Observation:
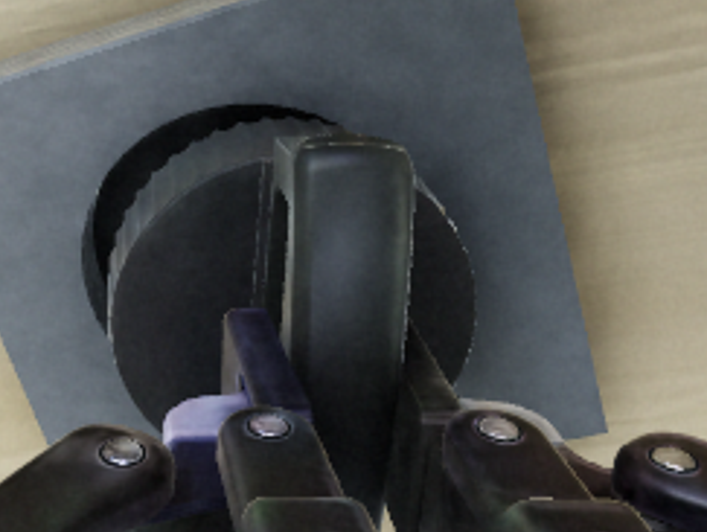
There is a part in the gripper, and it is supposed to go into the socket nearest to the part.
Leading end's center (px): (276, 278)
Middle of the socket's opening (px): (250, 269)
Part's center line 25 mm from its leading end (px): (295, 336)
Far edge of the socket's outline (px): (240, 413)
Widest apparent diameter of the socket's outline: 347 px
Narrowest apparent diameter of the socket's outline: 309 px
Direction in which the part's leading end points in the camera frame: [0.01, -0.38, 0.93]
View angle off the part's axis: 26.3°
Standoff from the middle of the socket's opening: 6.4 mm
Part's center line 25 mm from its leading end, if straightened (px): (273, 340)
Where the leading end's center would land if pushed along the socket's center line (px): (277, 264)
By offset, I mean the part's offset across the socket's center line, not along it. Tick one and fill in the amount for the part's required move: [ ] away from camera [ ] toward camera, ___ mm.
Away from camera, 1.6 mm
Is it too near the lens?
Yes
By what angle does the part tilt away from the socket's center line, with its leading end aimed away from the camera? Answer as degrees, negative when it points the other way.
2.1
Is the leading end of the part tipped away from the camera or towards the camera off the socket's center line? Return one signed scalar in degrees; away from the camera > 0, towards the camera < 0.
2.1
